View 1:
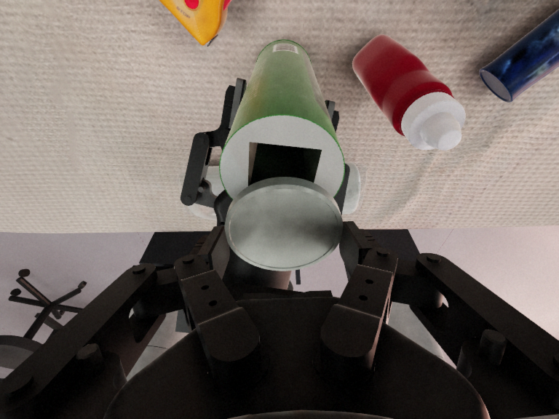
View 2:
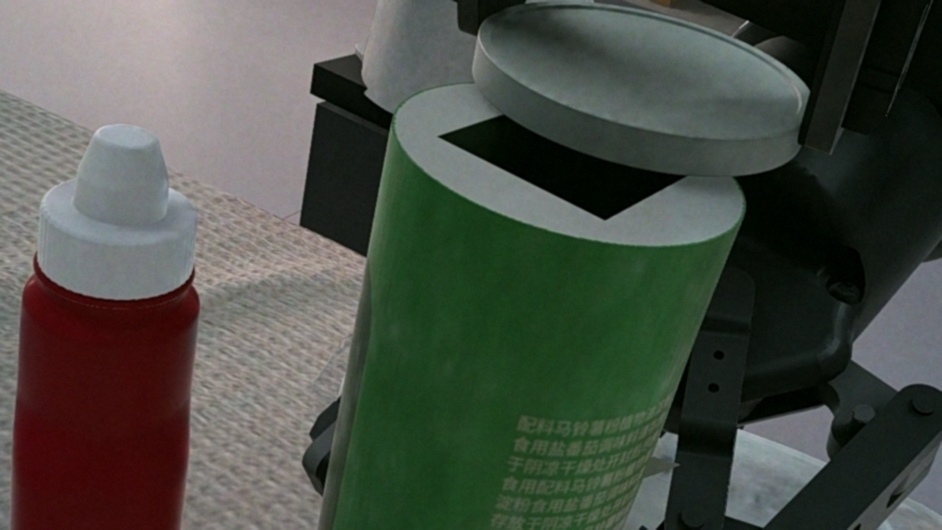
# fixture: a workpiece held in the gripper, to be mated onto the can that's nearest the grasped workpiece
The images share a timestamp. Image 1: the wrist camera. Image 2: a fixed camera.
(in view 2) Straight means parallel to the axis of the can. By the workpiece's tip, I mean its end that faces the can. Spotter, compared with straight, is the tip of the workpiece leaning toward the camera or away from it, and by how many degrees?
Away from the camera, 3°
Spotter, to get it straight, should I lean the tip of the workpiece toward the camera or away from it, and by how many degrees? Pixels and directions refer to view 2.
Toward the camera, 3°
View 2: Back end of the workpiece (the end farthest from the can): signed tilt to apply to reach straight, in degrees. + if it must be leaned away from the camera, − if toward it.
3°
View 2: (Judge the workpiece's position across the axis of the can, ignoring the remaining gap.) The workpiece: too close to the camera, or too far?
Too far
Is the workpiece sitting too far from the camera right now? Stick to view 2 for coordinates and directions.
Yes
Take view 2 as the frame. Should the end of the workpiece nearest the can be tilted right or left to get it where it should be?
left
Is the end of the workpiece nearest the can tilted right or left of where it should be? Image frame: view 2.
right
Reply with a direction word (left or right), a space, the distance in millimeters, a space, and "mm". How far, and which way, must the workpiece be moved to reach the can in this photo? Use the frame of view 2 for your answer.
left 9 mm
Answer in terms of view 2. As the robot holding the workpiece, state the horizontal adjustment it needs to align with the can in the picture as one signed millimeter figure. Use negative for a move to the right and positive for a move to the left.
+9 mm
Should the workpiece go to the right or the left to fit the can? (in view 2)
It should go to the left.
